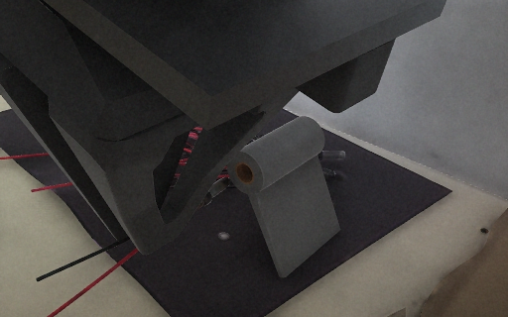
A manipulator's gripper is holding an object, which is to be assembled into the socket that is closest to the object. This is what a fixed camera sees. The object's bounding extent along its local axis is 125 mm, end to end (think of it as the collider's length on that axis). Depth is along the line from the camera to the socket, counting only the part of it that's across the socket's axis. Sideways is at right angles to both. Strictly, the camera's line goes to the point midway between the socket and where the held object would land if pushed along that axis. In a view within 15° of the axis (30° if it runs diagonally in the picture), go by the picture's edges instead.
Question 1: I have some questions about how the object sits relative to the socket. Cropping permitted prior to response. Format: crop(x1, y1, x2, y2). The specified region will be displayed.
crop(190, 130, 290, 230)
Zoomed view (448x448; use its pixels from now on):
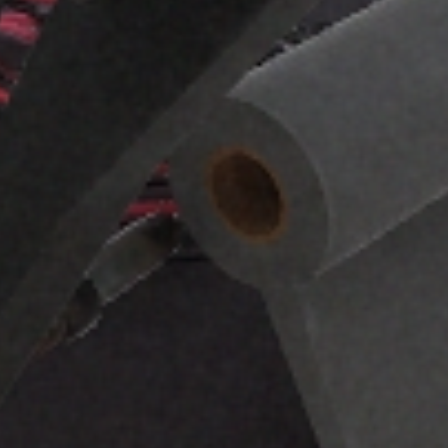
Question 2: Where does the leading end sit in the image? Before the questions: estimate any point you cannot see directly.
[171, 226]
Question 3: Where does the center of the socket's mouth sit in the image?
[246, 194]
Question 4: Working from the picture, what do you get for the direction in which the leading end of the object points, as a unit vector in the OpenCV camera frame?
[0.63, -0.44, 0.64]
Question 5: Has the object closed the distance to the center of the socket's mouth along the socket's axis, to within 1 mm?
Yes
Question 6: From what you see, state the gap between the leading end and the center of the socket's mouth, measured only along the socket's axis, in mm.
0.4
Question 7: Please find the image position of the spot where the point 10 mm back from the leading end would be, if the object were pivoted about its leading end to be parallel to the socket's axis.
[88, 275]
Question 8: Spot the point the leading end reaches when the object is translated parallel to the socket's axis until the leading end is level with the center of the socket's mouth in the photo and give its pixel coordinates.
[175, 224]
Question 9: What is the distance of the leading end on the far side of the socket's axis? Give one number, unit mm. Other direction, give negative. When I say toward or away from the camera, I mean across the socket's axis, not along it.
9.3
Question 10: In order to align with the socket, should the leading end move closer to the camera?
Yes
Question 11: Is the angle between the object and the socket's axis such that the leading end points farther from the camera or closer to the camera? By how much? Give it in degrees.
4° closer
